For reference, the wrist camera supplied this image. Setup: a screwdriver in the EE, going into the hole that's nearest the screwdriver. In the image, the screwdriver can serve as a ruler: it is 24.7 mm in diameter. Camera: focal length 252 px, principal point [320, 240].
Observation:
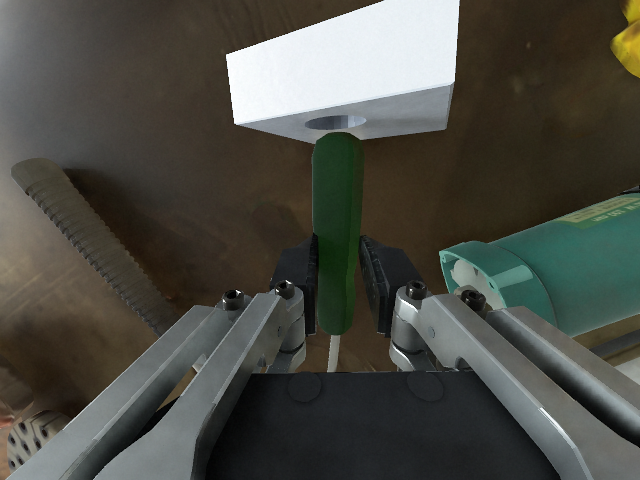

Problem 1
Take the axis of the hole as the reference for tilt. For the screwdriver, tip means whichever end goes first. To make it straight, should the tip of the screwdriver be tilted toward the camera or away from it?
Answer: The tip should be tilted 2.9° toward the camera.
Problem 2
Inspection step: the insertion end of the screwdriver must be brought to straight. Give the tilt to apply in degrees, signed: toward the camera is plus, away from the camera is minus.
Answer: 2.9°
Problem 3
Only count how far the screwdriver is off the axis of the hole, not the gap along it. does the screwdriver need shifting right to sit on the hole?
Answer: no
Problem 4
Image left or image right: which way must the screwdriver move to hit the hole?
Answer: Image left
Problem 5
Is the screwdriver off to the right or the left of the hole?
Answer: It's off to the right.
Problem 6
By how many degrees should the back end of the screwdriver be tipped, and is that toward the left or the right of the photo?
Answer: 4.5°, toward the right.
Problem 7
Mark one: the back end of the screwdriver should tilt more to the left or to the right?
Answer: right
